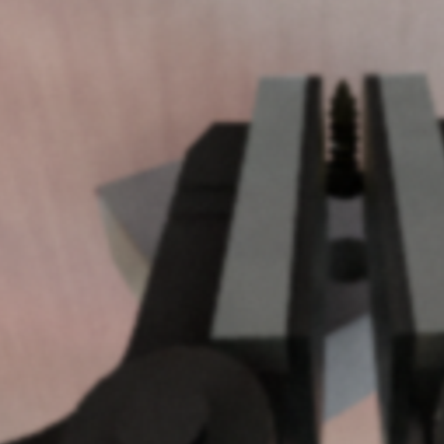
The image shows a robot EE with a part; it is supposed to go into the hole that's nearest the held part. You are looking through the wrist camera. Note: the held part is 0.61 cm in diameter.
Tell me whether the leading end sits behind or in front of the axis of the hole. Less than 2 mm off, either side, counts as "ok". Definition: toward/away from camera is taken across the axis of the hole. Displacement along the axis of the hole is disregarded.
In front
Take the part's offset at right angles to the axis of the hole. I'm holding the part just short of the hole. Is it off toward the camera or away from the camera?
It's off toward the camera.
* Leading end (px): [344, 190]
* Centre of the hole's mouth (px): [346, 259]
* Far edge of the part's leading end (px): [344, 177]
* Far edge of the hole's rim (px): [346, 237]
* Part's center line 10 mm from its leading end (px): [343, 117]
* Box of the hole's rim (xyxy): [312, 237, 381, 283]
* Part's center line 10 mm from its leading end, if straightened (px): [344, 119]
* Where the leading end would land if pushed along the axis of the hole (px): [345, 286]
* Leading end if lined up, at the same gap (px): [346, 166]
